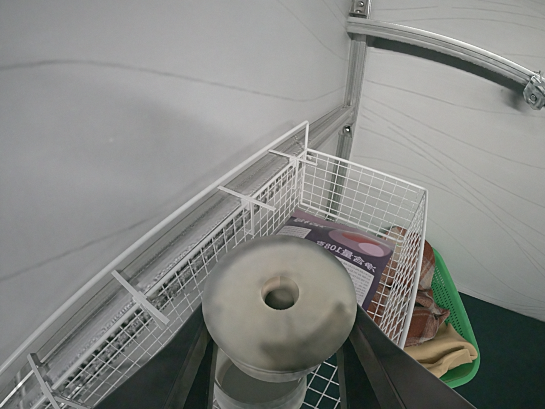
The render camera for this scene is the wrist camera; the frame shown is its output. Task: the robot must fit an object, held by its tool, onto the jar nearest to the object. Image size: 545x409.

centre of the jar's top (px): (257, 357)
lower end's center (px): (277, 327)
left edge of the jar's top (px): (207, 354)
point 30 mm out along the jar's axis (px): (254, 333)
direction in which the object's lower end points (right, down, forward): [0.00, 0.71, 0.70]
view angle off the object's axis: 18°
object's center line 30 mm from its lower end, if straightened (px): (280, 291)
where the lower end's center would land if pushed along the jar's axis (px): (276, 337)
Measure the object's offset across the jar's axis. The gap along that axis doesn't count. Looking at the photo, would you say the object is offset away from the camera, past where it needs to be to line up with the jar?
Yes
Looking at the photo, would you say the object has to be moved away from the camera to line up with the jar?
No
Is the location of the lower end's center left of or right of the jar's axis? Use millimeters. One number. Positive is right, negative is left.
+9.2
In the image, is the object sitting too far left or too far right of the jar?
Right
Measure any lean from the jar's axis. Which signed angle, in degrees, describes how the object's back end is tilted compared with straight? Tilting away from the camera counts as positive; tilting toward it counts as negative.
-6°
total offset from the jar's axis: 13.9 mm
